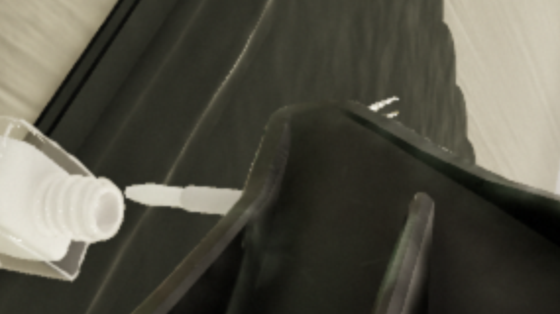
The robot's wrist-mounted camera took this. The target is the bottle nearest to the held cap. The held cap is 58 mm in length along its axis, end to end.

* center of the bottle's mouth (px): (108, 211)
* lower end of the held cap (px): (128, 192)
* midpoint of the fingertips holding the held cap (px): (400, 188)
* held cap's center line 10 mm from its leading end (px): (178, 197)
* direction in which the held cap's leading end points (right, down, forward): [-0.93, -0.09, 0.35]
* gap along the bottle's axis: 0.52 cm
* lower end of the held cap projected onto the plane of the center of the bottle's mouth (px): (104, 189)
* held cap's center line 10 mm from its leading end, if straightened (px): (178, 198)

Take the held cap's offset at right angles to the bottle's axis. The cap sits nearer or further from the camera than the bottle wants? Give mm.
Nearer, 2.0 mm.

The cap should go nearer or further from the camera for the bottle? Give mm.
Further, 2.0 mm.

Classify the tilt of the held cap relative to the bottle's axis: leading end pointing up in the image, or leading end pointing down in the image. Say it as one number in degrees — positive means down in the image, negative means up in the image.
+1.0
